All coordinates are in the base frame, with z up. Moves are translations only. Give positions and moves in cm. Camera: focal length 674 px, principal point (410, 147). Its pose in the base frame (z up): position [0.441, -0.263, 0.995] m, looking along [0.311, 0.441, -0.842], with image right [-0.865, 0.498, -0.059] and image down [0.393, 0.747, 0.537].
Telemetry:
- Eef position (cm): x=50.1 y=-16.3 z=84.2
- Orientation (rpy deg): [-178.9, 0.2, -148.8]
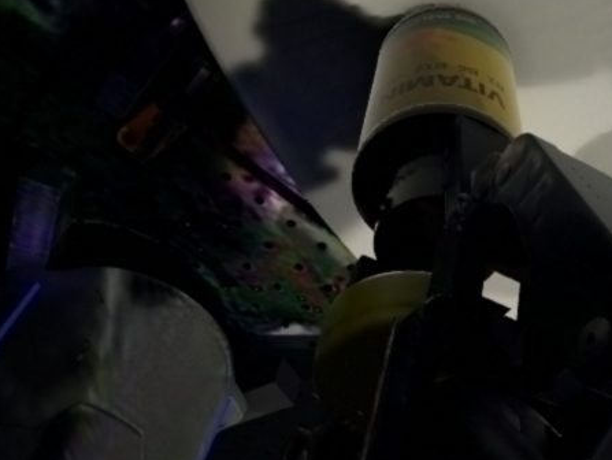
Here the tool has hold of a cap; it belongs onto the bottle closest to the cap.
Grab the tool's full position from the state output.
x=50.1 y=-16.3 z=84.2
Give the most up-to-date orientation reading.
[-178.9, 0.2, -148.8]
